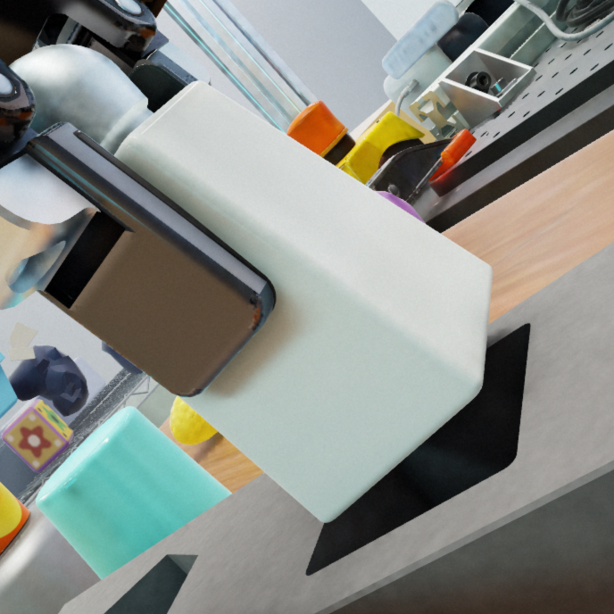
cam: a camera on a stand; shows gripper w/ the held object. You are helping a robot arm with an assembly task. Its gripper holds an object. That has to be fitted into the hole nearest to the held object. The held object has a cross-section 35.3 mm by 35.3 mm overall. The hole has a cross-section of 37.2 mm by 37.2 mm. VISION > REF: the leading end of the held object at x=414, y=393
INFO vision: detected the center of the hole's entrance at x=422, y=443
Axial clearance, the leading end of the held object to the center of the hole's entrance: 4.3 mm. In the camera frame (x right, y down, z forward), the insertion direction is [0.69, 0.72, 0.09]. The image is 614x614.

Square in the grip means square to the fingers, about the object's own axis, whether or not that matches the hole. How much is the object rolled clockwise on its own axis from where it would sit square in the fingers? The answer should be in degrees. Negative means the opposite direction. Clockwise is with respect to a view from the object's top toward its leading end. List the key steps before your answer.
Across its leading end, its midline runs from x=347, y=456 to x=492, y=322
Square in the fingers, that would run from x=347, y=454 to x=492, y=323
So it's rolled about 1° counterclockwise
Answer: -1

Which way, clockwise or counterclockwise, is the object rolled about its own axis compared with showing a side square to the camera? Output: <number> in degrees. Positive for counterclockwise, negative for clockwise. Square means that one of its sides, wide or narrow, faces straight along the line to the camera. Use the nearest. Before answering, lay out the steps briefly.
Across its leading end, its midline runs from x=347, y=456 to x=492, y=322
Square to the camera, that would run from x=346, y=484 to x=483, y=302
So it's rolled about 32° clockwise
Answer: -32

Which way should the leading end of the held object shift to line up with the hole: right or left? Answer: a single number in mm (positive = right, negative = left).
-4.4

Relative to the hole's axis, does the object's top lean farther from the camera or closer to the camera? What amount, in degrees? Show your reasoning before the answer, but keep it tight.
If it were straight, the object would be seen about 72° from end-on
It's seen about 73° from end-on
Its top leans 73 - 72 = 1° farther from the camera, so its leading end points closer to the camera
Answer: 1° farther

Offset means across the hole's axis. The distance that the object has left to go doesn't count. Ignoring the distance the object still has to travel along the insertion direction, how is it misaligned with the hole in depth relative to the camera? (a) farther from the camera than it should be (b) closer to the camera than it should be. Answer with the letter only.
a
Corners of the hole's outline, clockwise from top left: x=359, y=430, x=531, y=319, x=516, y=462, x=302, y=579
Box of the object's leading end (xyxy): [325, 266, 497, 530]
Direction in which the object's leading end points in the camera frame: [0.80, 0.60, 0.06]
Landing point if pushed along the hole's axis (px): x=433, y=413
